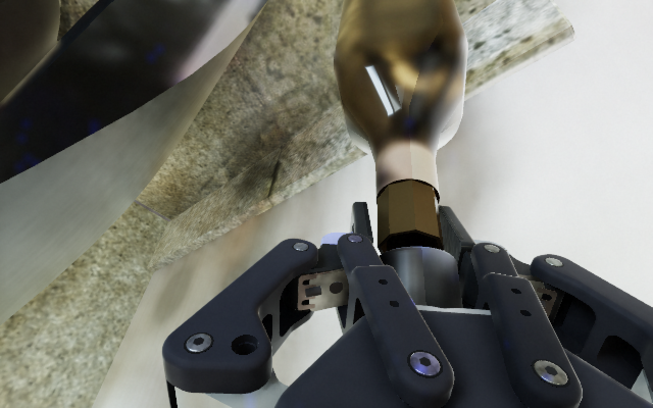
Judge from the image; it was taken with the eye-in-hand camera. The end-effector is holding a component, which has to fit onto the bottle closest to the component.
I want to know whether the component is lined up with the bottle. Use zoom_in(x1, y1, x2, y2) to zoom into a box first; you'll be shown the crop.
zoom_in(330, 170, 470, 310)
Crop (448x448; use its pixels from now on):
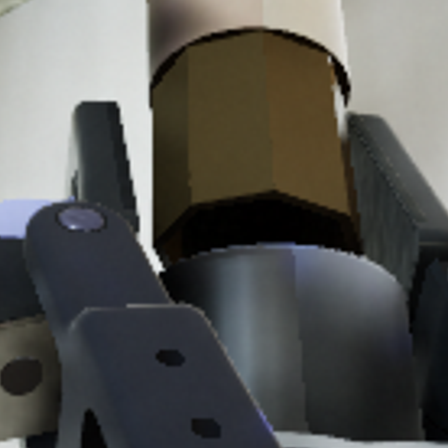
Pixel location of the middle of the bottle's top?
[257, 254]
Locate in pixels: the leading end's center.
[268, 295]
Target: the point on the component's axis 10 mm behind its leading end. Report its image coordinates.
[273, 377]
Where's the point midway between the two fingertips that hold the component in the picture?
[217, 163]
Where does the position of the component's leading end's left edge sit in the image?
[138, 298]
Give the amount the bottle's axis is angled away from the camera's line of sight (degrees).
56
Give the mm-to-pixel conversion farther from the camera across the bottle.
4.6
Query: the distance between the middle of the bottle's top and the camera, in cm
14.6 cm
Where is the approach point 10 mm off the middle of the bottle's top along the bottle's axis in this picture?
[262, 326]
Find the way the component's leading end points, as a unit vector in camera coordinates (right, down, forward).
[0.07, -0.85, 0.53]
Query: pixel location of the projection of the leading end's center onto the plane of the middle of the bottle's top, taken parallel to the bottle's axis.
[265, 256]
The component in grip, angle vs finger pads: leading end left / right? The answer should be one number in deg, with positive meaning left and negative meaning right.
0
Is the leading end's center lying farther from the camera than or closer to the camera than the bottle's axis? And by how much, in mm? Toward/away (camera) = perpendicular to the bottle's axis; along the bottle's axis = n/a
0.4 mm farther
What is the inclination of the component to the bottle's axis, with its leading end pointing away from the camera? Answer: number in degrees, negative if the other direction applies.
-9
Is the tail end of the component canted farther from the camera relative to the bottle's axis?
yes
